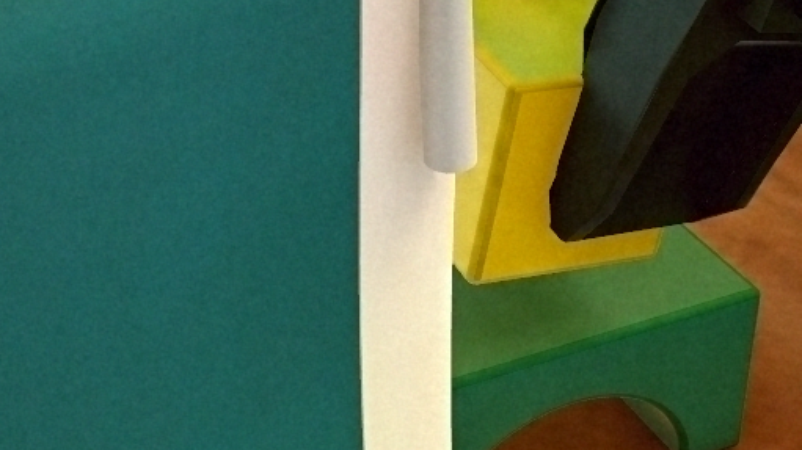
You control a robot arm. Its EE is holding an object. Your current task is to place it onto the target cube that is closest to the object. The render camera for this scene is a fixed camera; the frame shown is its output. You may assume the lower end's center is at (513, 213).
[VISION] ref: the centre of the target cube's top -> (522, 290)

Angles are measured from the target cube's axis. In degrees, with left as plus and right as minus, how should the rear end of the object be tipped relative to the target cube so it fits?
+8.9°

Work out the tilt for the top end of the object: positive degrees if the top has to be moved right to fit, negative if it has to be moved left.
-8.9°

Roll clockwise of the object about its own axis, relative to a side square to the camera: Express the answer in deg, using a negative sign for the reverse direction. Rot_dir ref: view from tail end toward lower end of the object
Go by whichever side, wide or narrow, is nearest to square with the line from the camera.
-35.2
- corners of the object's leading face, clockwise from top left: (374, 169), (551, 147), (659, 259), (469, 288)
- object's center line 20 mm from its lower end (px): (542, 88)
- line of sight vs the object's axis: 58.3°
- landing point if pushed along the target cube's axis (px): (510, 289)
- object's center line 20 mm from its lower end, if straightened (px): (518, 87)
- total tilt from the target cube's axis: 9.0°
